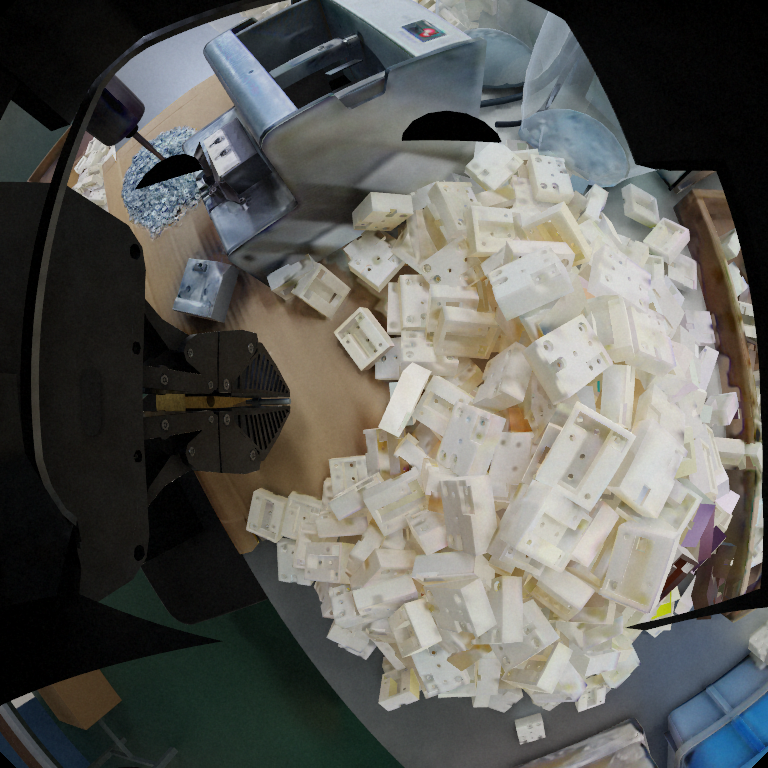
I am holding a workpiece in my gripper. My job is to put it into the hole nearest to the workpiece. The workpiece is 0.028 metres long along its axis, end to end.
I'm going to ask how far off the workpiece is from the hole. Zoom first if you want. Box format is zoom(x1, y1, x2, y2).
zoom(180, 340, 320, 480)
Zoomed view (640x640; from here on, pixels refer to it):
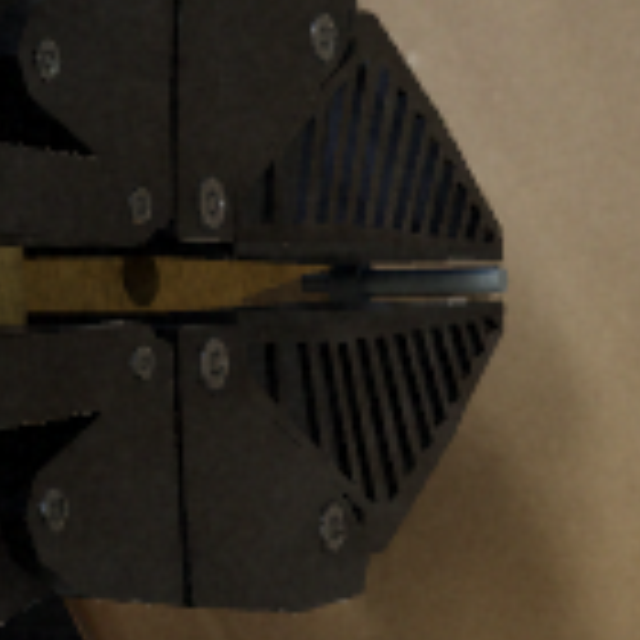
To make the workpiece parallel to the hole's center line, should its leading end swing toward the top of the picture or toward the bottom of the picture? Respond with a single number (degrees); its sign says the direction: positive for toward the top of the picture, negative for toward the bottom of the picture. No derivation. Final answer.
-6
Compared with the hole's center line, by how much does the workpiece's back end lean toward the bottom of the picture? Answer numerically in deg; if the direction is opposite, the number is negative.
6
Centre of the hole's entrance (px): x=140, y=275
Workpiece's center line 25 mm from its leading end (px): x=480, y=282
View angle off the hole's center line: 55°
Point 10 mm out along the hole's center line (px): x=199, y=267
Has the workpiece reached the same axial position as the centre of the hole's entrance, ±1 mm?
No
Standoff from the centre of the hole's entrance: 27.3 mm
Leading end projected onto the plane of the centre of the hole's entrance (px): x=136, y=305
